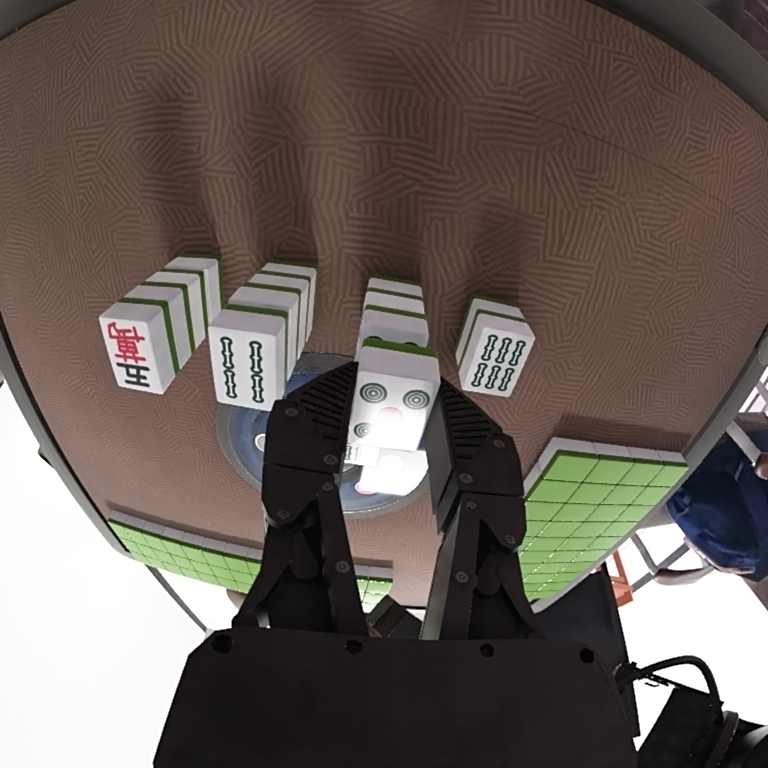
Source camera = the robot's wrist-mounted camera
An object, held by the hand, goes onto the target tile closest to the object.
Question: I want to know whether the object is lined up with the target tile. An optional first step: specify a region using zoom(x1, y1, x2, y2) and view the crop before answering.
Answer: zoom(330, 270, 500, 440)
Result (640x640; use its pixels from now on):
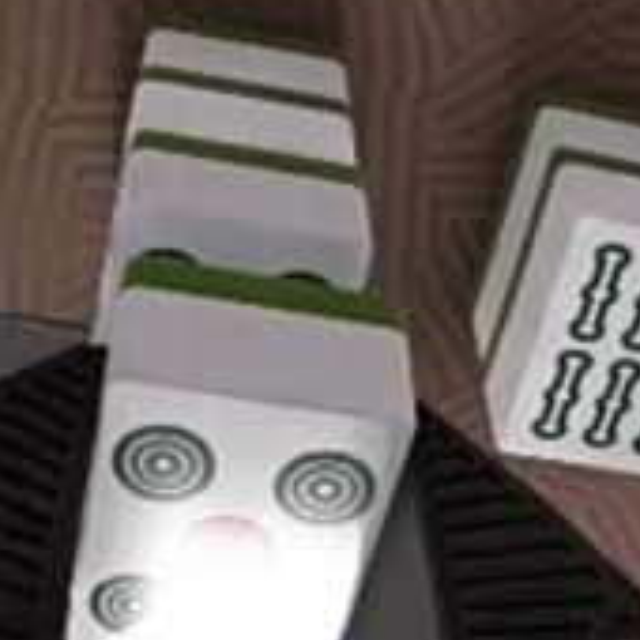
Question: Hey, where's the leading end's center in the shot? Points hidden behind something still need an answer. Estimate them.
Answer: (234, 419)
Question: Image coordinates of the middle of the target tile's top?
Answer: (216, 368)
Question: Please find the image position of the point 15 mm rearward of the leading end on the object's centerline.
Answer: (229, 495)
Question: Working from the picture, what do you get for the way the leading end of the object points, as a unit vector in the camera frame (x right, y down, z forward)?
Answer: [0.05, -0.65, 0.76]
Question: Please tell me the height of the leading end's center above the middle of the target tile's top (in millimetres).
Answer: 16.0
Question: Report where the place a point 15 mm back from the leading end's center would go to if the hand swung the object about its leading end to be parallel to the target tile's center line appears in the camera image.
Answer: (231, 490)
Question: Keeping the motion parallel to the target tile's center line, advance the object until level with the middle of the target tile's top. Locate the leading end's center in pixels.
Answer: (236, 353)
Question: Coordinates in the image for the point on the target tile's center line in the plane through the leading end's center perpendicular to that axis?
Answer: (212, 435)
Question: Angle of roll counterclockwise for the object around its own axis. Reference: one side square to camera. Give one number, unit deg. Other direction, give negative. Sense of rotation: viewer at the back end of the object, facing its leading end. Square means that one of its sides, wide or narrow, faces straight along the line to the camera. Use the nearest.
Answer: -8
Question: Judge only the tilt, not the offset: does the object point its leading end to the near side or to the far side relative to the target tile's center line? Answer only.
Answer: near side
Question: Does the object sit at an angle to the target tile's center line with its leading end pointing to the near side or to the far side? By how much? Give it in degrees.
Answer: 3° to the near side
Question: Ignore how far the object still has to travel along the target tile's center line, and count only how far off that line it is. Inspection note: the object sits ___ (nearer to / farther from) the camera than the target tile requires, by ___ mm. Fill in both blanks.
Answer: Nearer to, 2.9 mm
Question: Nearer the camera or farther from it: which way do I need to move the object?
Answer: Farther from it.
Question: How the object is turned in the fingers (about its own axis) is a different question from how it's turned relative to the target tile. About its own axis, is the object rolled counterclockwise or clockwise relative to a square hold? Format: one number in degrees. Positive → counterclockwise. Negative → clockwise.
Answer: 1
